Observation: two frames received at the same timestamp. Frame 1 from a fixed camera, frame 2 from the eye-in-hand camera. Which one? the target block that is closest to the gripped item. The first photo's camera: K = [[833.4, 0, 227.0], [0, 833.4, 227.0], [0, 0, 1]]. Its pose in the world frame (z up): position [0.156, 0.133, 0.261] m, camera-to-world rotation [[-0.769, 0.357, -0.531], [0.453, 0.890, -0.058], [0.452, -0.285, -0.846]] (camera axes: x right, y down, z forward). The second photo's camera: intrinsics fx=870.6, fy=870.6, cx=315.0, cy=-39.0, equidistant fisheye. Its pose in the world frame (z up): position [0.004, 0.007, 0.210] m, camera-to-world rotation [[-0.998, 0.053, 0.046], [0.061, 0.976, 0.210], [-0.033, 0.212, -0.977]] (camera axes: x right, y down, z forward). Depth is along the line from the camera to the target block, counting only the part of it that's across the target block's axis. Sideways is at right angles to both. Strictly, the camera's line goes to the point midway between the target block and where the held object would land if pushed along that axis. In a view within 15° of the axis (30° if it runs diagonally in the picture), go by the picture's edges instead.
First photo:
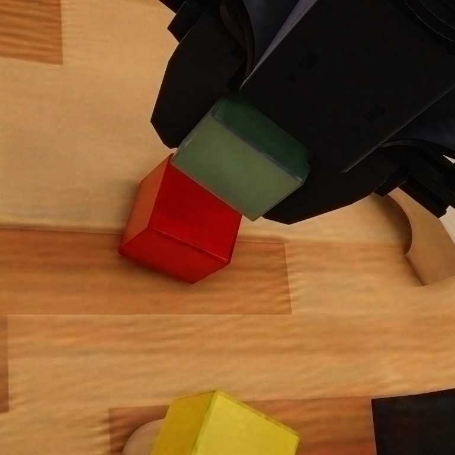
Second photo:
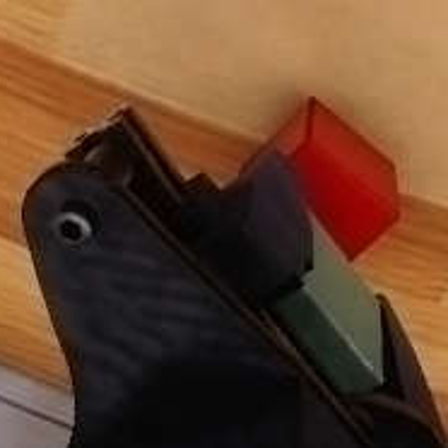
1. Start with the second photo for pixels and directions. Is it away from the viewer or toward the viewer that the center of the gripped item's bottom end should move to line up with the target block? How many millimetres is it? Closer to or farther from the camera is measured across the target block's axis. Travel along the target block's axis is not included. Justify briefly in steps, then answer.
The second photo: leading end at (278, 285), target block at (313, 220)
The first photo: leading end at (232, 156), target block at (201, 207)
Let g be the gap along the axis, d the offset away from the second photo's camera, and s the offset to the right in the second photo
s ≈ -6.1 mm
In the second photo it looks 13.3 mm out along the axis: 0.49 g + 0.87 d + 0.03 s = 13.3
In the first photo it looks 15.6 mm out along the axis: 0.52 g - 0.28 d + 0.81 s = 15.6
Solving: g = 36.7 mm, d = -5.2 mm
Answer: Away, 5.2 mm

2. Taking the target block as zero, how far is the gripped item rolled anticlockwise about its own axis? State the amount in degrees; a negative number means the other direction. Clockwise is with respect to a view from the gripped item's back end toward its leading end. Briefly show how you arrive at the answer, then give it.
Across its leading end, its midline runs from (218, 317) to (340, 249)
Matched to the target block, that would run from (230, 328) to (328, 237)
So it's rolled about 14° clockwise
Answer: -14
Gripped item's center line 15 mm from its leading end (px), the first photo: (256, 133)
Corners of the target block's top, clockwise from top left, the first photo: (172, 150), (251, 187), (231, 265), (147, 229)
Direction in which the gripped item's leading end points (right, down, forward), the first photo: [-0.43, 0.34, 0.84]
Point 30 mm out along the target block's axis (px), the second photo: (308, 291)
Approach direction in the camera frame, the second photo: [0.03, -0.21, 0.98]
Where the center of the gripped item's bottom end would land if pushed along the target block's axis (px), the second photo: (289, 199)
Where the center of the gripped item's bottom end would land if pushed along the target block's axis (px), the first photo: (180, 196)

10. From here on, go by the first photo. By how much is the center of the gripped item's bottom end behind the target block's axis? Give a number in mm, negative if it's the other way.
-3.9
